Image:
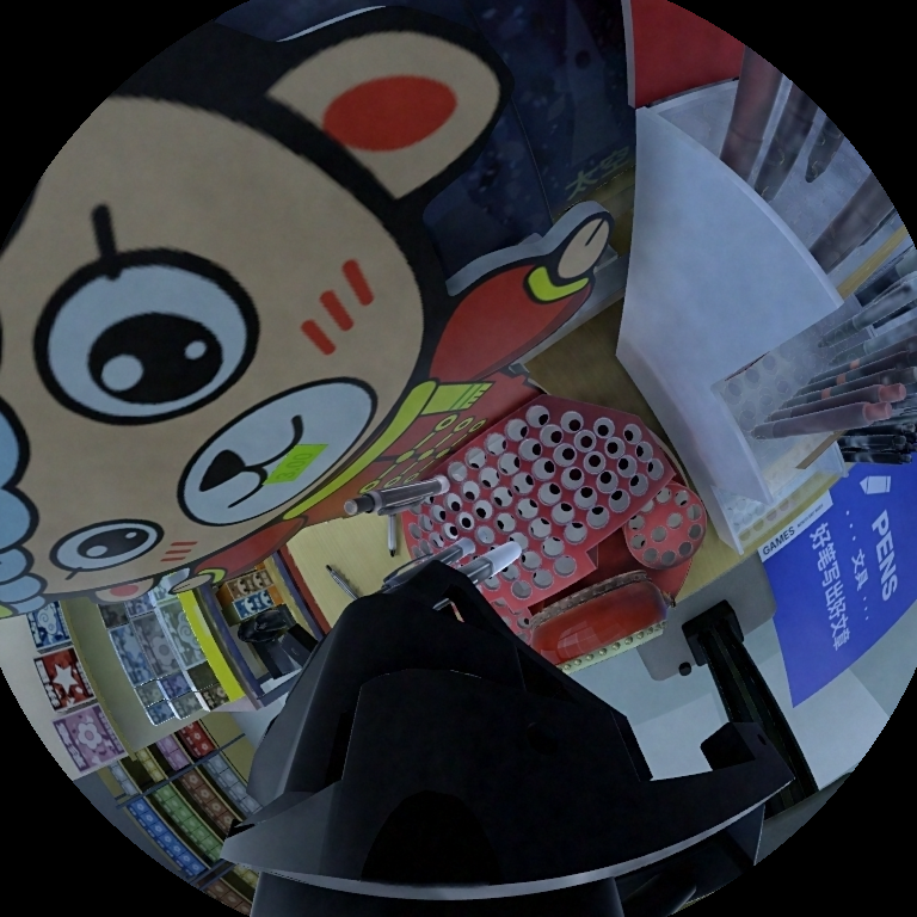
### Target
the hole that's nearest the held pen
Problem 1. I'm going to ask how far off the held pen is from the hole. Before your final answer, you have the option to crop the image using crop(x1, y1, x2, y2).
crop(450, 500, 570, 620)
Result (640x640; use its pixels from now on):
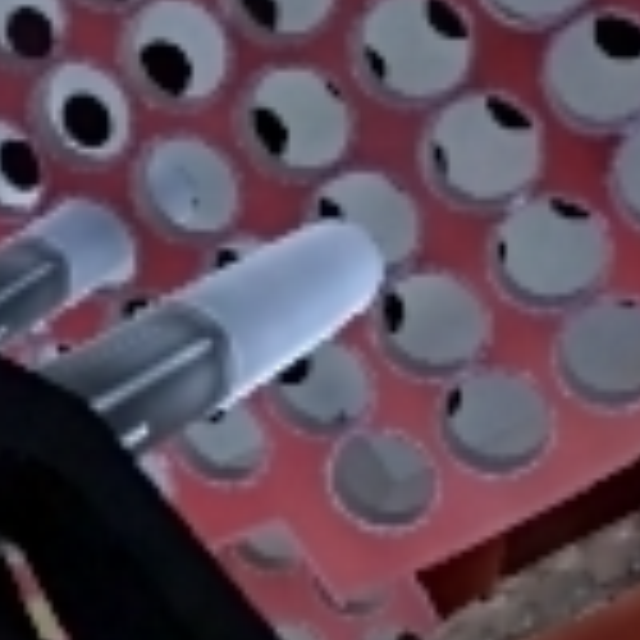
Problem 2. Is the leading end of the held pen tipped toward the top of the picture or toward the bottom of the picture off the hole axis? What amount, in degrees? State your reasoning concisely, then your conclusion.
Leading end at [372, 245]
50 mm back along its center line: [208, 343]
If it were straight, that would be at [249, 408]
The difference has a component of 57.4 px toward the top of the picture
At about 10.66 px/mm, that's 57.4 / 10.66 = 5.4 mm
Its back end leans asin(5.4 / 50) = 6° that way, so its leading end points toward the bottom of the picture
=> down, 6 degrees
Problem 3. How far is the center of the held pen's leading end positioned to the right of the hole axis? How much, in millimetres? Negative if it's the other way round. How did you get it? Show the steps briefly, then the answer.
Leading end at [372, 245], hole at [362, 224]
Gap along the axis ≈ 9.1 mm
Pushed straight in, it lands at [388, 222]
Its miss has a component of 25.9 px to the right
Scale that way ≈ 8.46 px/mm
Offset = 25.9 / 8.46 = 3.1 mm
=> 3.1
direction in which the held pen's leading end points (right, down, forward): [0.44, 0.06, 0.89]
